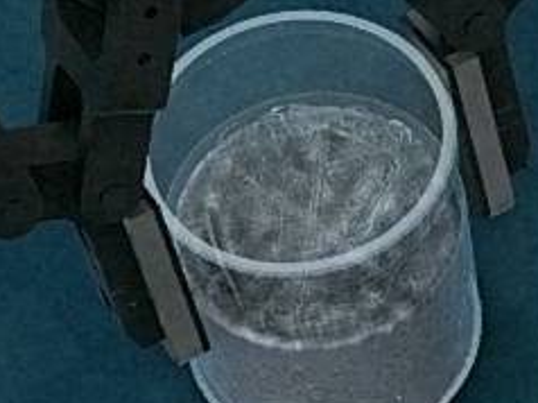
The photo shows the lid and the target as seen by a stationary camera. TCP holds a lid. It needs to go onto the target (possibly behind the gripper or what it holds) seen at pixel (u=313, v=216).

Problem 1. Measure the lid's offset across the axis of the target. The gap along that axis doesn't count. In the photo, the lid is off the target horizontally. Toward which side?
The left side
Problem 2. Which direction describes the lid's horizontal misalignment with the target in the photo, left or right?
Left
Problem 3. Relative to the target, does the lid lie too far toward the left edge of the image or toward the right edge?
It lies too far toward the left edge.
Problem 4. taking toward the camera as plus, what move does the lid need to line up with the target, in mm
+2.5 mm
